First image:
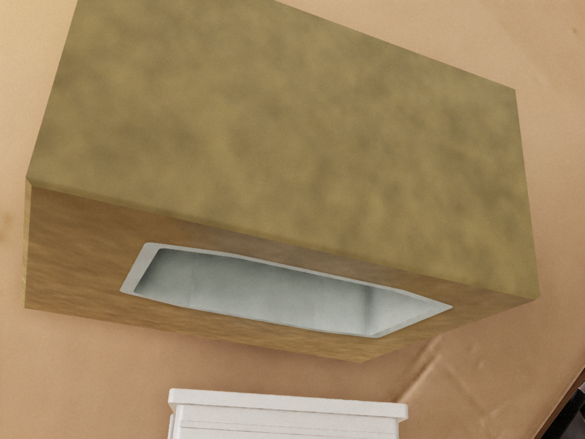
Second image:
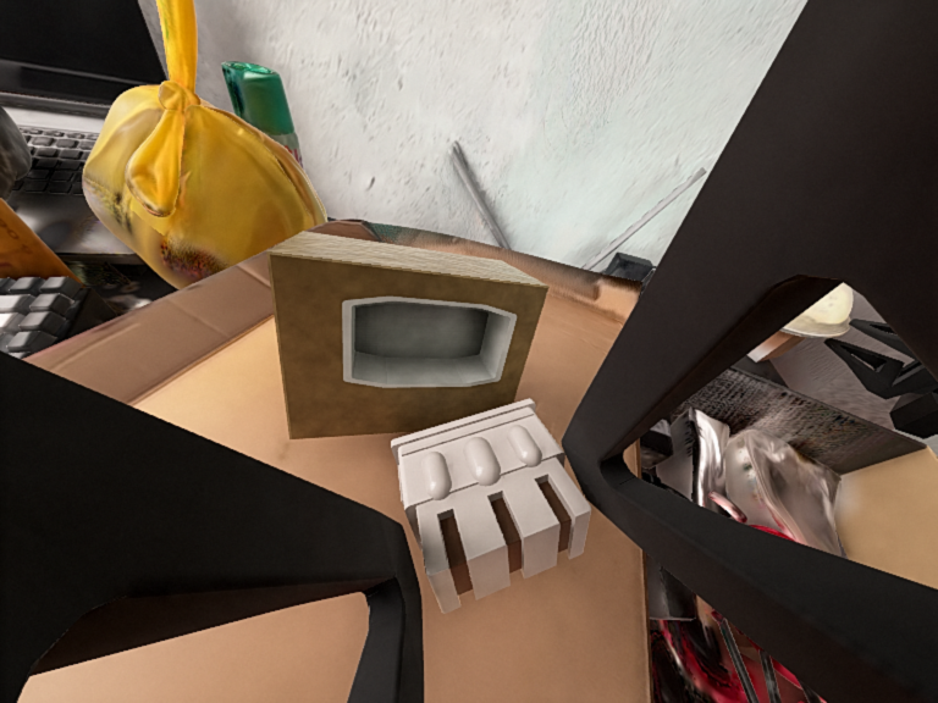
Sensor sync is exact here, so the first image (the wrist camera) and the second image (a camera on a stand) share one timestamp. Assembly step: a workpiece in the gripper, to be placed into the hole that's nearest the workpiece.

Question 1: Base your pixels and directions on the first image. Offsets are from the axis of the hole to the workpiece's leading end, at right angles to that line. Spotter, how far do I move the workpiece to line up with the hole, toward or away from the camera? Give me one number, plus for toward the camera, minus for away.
+29 mm
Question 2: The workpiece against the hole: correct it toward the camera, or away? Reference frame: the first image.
toward the camera
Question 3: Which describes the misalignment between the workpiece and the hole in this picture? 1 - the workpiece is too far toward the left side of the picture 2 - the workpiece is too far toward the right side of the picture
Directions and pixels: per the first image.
2
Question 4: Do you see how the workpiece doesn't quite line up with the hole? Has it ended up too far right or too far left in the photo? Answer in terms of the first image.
It's ended up too far right.
